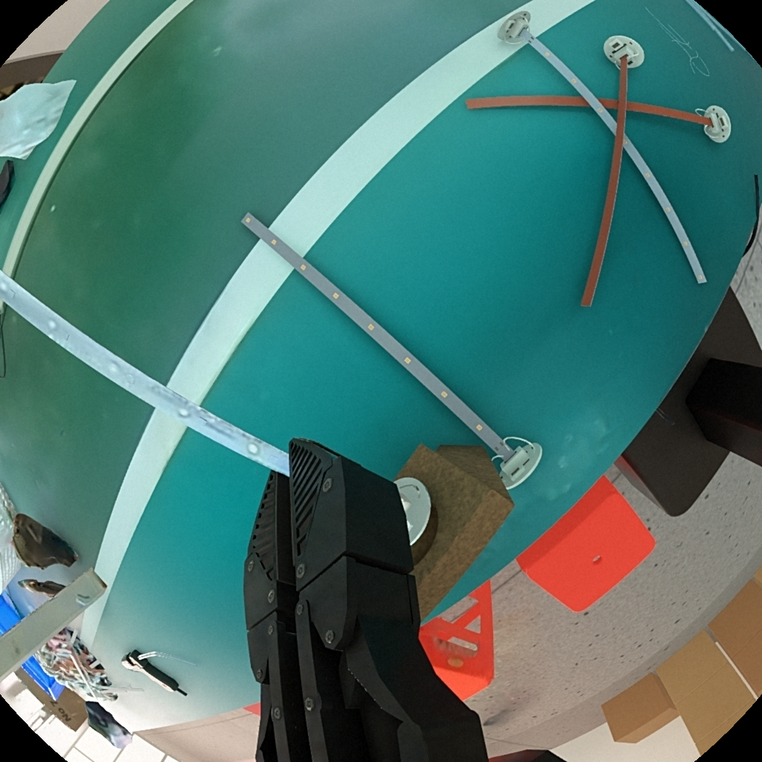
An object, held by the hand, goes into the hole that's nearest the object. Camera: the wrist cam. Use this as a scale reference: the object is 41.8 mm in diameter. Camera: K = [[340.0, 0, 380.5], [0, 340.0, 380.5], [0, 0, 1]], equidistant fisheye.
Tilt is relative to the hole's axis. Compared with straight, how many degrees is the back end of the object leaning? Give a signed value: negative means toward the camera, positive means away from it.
-4.2°
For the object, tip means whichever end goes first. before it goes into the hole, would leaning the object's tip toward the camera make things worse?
no
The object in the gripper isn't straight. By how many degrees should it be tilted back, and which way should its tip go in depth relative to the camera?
4.2°, tip toward the camera
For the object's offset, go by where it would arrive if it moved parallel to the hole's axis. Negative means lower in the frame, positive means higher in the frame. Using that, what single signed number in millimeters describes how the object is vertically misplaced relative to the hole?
+8 mm
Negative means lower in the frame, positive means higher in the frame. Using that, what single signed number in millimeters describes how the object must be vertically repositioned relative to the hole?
-8 mm
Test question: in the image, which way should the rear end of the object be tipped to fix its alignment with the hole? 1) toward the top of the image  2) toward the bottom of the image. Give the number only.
1
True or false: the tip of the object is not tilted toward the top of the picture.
False
